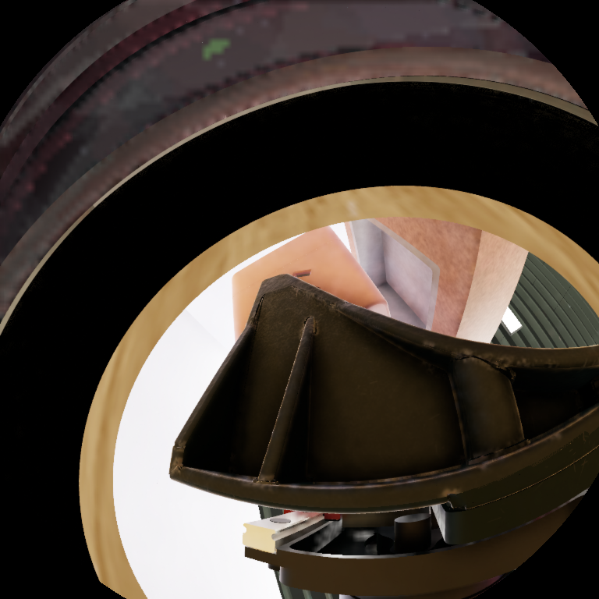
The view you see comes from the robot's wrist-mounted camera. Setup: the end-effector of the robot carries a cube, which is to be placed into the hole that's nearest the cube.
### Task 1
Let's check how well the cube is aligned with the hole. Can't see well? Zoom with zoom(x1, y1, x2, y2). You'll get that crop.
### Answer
zoom(210, 90, 500, 380)
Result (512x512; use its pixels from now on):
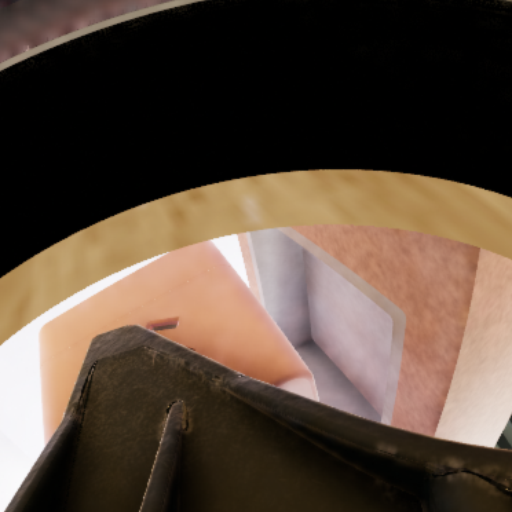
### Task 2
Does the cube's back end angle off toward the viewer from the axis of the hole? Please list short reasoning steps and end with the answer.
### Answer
Leading end at (278, 359)
10 mm back along its center line: (247, 376)
If it were straight, that would be at (246, 375)
The difference has a component of 1.0 px away from the viewer
At about 0.66 px/mm, that's 1.0 / 0.66 = 1.5 mm
Its back end leans asin(1.5 / 10) = 9° that way, so its leading end points toward the viewer
Answer: No
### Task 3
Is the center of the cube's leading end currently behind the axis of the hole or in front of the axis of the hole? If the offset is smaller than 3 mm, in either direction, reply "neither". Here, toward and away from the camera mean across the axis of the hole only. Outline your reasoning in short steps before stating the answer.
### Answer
Leading end at (278, 359), hole at (313, 344)
Gap along the axis ≈ 11.3 mm
Pushed straight in, it lands at (312, 343)
Its miss has a component of 0.7 px away from the viewer
Scale that way ≈ 1.22 px/mm
Offset = 0.7 / 1.22 = 0.6 mm
Answer: neither
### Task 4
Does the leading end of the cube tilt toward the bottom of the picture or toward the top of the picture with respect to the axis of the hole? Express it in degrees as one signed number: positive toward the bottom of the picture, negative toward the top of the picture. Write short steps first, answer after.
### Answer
Leading end at (278, 359)
10 mm back along its center line: (247, 376)
If it were straight, that would be at (246, 375)
The difference has a component of 1.3 px toward the bottom of the picture
At about 3.63 px/mm, that's 1.3 / 3.63 = 0.4 mm
Its back end leans asin(0.4 / 10) = 2° that way, so its leading end points toward the top of the picture
Answer: -2
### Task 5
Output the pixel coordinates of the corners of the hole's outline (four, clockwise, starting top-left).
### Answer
(243, 205), (393, 318), (369, 482), (274, 357)
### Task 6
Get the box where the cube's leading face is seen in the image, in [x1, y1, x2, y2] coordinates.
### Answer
[209, 234, 337, 483]
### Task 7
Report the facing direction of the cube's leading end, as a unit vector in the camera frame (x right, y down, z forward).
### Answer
[0.87, -0.46, -0.14]
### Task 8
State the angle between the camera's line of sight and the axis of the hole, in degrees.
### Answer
69°
